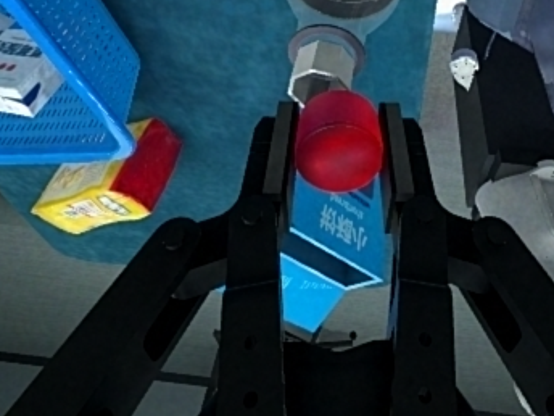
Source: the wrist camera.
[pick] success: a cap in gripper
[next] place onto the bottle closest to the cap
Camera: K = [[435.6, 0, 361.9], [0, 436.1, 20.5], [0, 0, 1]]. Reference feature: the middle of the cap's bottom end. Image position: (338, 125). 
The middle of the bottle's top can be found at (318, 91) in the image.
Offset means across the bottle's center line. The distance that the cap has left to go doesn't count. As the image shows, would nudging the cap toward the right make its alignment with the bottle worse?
Yes
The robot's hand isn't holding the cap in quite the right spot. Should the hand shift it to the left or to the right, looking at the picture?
It should shift it to the left.
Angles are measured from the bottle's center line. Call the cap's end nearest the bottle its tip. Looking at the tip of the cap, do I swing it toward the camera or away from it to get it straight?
Toward
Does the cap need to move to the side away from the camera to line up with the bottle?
No
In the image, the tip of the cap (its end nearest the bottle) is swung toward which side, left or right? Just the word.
left
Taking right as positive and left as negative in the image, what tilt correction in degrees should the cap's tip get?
5°
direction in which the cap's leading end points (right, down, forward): [-0.07, -0.36, 0.93]
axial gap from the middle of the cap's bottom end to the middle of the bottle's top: 11.2 mm
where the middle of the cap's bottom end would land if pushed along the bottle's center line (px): (342, 102)
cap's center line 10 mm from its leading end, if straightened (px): (334, 148)
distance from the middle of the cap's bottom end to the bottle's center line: 10.1 mm
